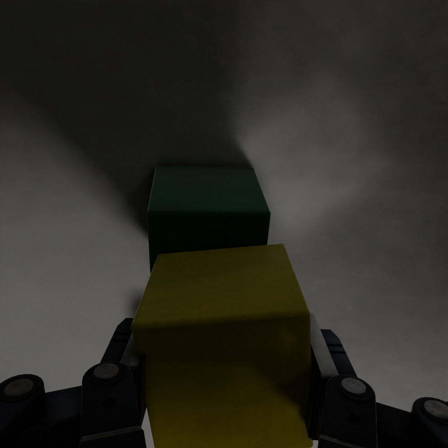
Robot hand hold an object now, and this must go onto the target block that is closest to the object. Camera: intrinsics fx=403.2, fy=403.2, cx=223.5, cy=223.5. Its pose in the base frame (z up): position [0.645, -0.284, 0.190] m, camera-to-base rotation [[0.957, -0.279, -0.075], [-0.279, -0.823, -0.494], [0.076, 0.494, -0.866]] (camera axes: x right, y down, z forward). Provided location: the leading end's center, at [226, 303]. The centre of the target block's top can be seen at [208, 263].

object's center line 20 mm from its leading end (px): [226, 332]
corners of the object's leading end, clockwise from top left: [157, 253], [284, 242], [289, 349], [174, 358]
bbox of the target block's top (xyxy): [146, 211, 271, 309]
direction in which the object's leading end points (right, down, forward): [0.00, -0.33, 0.94]
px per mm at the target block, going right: 2.4
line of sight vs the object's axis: 31 degrees
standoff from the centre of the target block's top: 15 mm
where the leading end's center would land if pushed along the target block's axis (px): [223, 281]
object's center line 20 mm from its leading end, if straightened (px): [230, 340]

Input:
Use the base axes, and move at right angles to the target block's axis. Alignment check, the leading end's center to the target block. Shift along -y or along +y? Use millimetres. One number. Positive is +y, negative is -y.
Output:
+11

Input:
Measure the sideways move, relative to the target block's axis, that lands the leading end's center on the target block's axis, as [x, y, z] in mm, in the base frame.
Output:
[-3.6, 11.3, 0.0]

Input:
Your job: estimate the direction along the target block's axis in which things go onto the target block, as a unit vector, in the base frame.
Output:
[0.00, 0.00, -1.00]

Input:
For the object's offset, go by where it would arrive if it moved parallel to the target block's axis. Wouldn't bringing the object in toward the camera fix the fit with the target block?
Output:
Yes

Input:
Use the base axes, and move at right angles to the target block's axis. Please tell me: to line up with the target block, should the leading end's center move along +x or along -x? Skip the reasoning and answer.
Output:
-x

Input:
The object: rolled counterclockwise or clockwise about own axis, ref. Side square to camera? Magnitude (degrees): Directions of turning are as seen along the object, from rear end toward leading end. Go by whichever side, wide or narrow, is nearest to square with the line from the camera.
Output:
counterclockwise, 5 degrees

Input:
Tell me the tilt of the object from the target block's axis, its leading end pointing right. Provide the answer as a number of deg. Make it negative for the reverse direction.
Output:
+4

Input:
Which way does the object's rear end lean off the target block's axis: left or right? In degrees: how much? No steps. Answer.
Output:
left, 4 degrees

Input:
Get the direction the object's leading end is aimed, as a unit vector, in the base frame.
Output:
[0.02, -0.19, -0.98]

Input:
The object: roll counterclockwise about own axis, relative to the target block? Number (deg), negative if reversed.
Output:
+8

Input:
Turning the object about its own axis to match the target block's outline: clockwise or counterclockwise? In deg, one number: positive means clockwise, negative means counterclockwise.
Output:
+8

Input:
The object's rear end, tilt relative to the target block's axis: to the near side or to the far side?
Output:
near side

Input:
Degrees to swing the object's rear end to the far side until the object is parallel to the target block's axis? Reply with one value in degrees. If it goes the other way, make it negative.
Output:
+11
